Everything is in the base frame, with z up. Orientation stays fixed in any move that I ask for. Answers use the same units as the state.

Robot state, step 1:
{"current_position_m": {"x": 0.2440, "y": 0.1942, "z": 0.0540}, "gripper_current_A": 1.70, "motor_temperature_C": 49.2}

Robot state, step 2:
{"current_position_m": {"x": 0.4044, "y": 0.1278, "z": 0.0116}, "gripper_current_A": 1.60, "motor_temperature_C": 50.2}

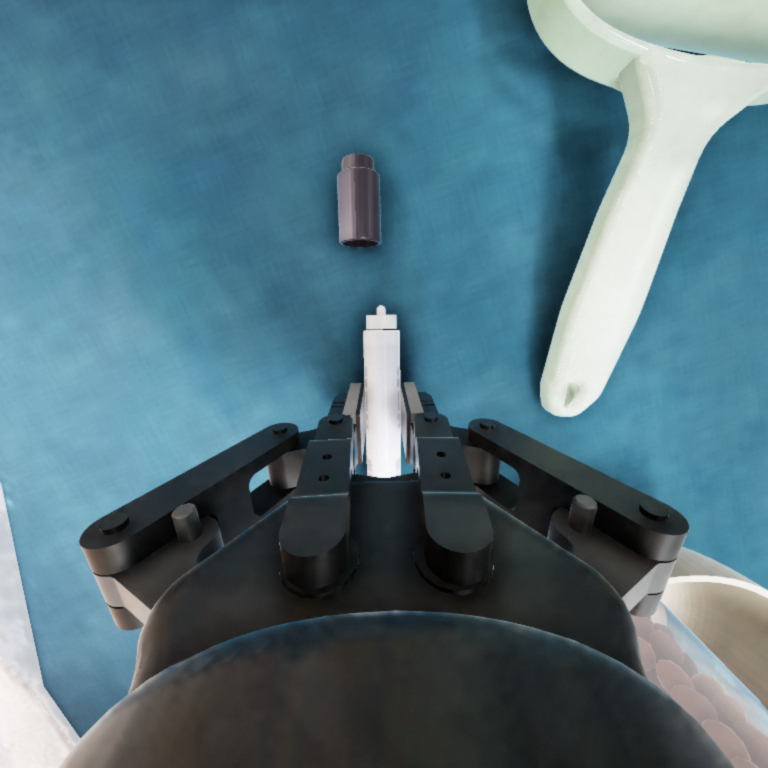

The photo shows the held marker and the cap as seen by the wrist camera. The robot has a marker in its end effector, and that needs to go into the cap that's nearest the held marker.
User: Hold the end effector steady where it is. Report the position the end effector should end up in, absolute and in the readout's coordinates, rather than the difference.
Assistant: {"x": 0.4044, "y": 0.1278, "z": 0.0116}
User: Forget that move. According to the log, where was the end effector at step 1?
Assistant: {"x": 0.2440, "y": 0.1942, "z": 0.0540}
